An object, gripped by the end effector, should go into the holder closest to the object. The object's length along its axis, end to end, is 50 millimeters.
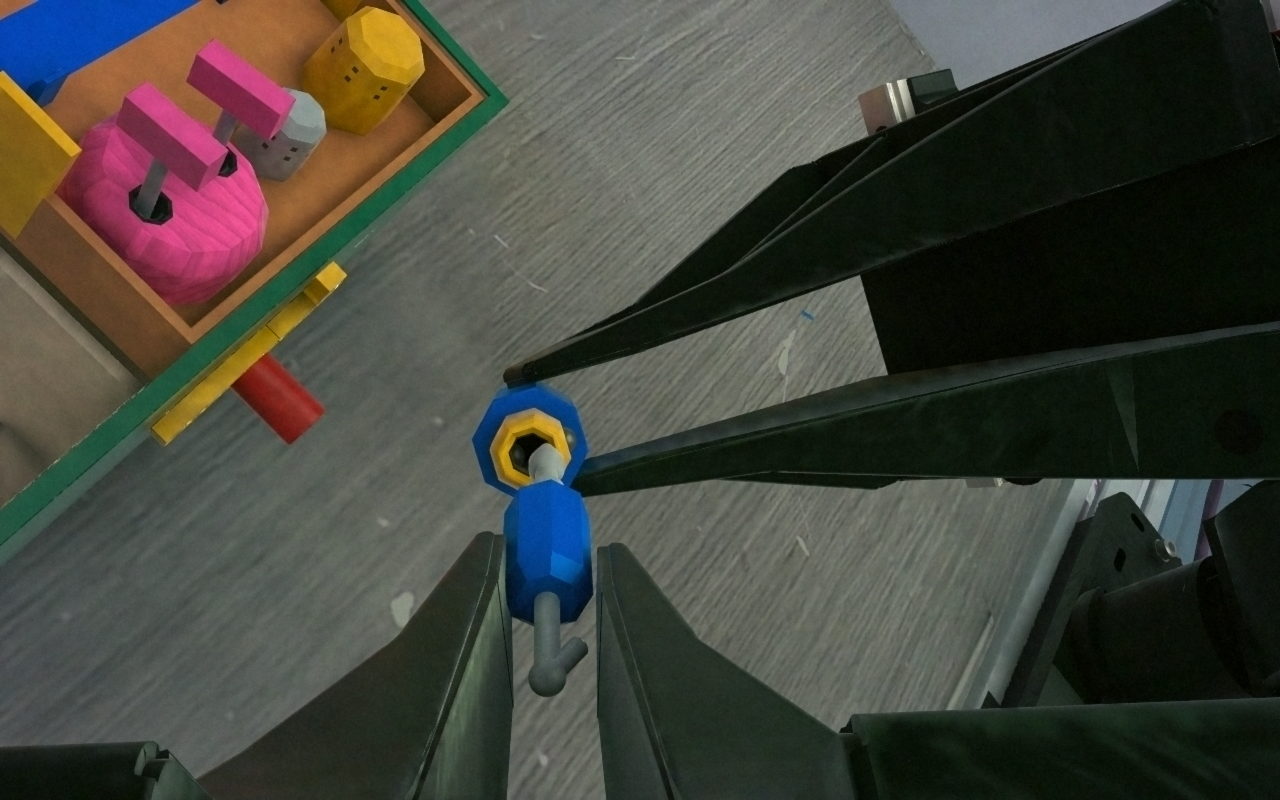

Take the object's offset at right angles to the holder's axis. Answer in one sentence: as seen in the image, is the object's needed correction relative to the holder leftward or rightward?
Its needed correction is leftward.
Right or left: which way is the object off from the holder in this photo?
It's off to the right.
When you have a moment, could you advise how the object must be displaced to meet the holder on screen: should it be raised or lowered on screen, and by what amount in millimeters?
Lowered, 3.6 mm
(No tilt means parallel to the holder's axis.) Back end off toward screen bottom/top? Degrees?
Toward screen bottom, 20°
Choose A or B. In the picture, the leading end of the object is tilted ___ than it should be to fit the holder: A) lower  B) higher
B
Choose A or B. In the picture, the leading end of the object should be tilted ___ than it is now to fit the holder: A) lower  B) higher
A
